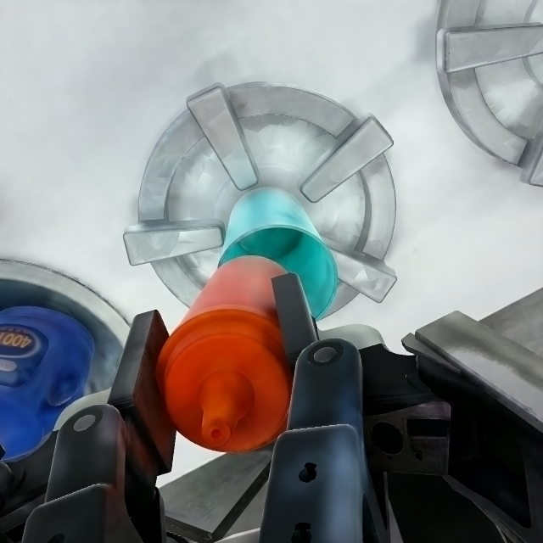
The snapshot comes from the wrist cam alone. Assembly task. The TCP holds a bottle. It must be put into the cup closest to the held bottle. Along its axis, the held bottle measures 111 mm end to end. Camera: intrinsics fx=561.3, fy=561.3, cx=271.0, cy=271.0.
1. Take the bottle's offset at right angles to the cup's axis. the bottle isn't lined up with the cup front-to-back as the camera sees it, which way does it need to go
forward, toward the camera
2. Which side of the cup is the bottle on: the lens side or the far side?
the far side
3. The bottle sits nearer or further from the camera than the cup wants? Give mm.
Further, 2 mm.
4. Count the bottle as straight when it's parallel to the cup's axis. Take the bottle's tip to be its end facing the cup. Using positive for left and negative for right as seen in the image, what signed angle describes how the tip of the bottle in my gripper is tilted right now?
-3°
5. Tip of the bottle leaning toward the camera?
No
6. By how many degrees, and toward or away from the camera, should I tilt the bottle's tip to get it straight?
14 degrees, toward the camera.
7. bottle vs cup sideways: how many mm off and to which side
11 mm, left
